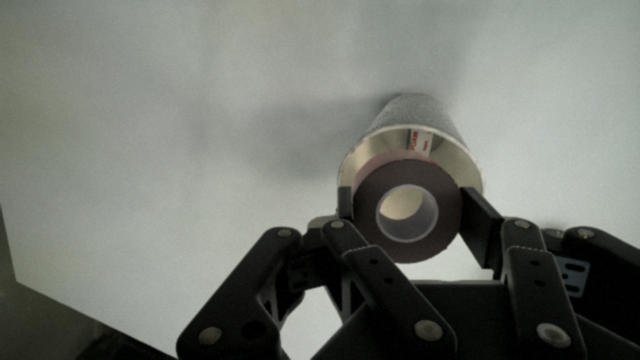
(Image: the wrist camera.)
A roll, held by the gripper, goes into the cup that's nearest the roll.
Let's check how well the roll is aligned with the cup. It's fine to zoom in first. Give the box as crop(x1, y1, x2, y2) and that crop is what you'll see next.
crop(230, 30, 560, 360)
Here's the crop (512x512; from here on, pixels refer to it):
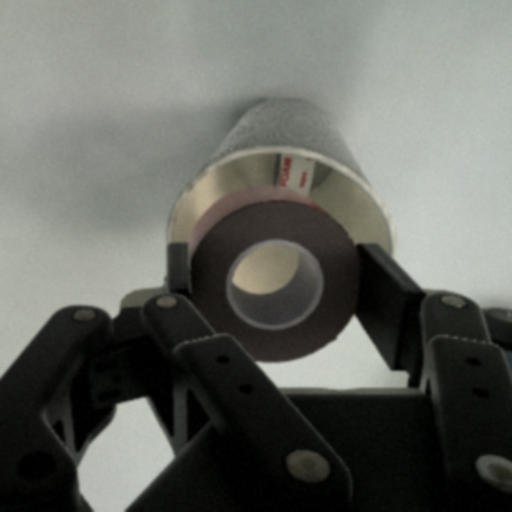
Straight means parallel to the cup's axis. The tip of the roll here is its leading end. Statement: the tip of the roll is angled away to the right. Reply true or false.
false
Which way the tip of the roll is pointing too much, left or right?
It points too much to the left.
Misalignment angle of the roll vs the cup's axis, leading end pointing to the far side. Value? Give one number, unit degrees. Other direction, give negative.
12
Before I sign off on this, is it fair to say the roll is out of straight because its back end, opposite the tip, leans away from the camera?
No
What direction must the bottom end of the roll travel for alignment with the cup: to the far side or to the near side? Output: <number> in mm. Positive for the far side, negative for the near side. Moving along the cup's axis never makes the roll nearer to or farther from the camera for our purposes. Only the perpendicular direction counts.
10.2
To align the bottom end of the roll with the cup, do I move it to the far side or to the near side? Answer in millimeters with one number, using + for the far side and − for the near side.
10.2
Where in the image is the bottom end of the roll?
(262, 260)
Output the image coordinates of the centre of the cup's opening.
(275, 251)
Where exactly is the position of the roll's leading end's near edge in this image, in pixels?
(266, 184)
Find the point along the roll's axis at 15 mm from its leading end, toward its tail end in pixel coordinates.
(269, 274)
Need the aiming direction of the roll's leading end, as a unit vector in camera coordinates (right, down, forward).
[0.06, -0.26, 0.96]
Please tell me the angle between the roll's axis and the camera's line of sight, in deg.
20
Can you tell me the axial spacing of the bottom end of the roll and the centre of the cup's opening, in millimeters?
26.0
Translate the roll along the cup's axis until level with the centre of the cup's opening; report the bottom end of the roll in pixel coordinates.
(266, 227)
